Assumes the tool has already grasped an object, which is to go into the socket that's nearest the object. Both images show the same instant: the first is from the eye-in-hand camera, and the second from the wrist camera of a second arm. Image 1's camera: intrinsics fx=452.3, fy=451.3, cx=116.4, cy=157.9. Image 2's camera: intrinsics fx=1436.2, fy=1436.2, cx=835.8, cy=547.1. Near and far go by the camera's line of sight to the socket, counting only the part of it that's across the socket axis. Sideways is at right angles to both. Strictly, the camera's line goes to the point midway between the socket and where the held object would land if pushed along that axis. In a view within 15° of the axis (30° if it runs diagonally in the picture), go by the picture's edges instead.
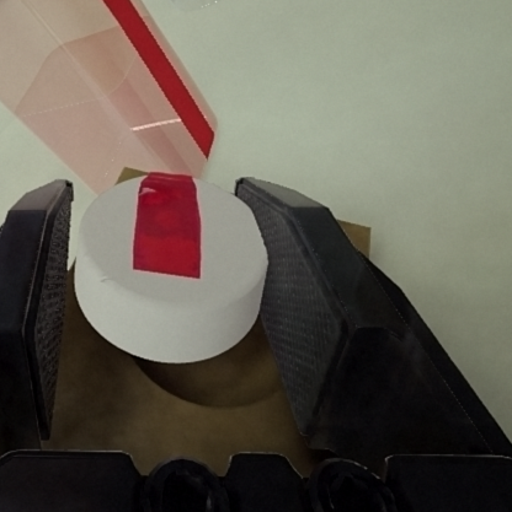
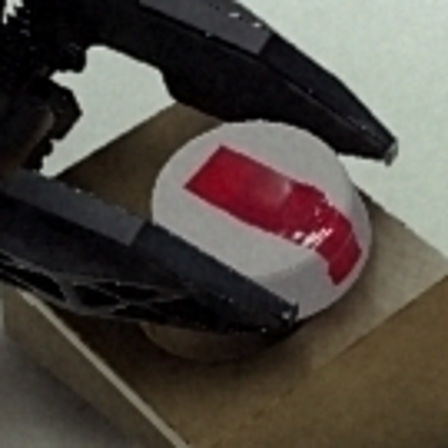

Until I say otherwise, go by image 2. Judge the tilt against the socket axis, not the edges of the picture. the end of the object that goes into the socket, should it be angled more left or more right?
right

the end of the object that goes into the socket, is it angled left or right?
left

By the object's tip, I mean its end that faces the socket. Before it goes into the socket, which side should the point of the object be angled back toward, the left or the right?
It should be angled back toward the right.

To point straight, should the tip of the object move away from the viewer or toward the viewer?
toward

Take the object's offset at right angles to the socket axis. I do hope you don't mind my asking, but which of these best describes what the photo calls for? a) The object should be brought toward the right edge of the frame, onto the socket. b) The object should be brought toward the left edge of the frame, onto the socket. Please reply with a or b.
b

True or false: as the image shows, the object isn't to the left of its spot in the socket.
True

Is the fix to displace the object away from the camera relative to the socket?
No

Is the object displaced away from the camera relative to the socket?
Yes

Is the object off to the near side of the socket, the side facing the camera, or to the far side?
far
